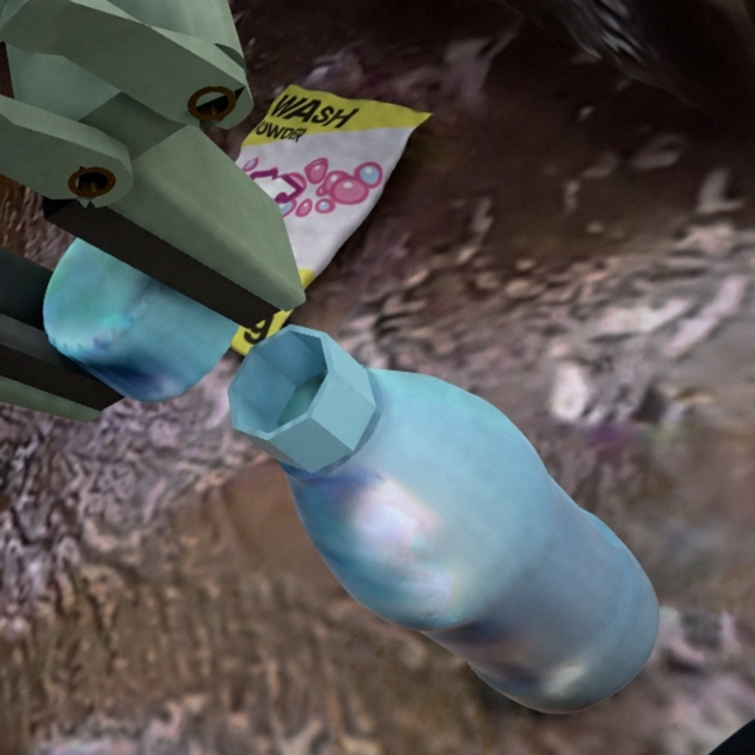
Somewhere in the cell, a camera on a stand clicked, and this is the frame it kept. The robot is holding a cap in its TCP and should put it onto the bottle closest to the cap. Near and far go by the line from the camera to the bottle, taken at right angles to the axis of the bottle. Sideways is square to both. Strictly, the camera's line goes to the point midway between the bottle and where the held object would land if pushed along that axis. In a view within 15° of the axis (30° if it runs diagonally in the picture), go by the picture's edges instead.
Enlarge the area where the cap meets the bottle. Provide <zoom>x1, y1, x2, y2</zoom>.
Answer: <zoom>60, 170, 470, 580</zoom>
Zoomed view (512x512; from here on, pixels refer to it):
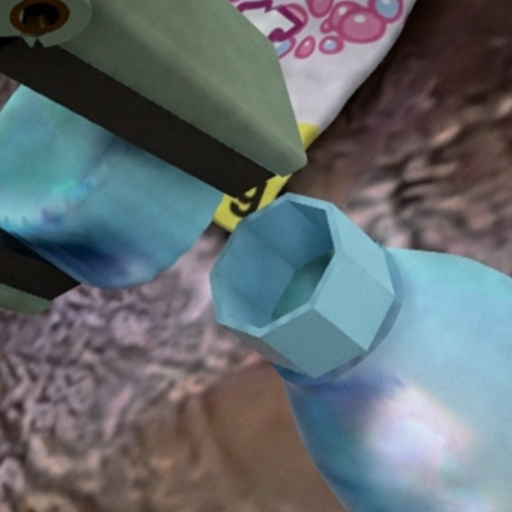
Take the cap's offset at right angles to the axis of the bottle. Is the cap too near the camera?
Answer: No
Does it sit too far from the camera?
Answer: Yes.
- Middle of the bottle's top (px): (273, 262)
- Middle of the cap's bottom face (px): (148, 197)
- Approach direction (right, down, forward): [0.50, 0.47, 0.73]
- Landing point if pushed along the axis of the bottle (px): (247, 275)
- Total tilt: 1°
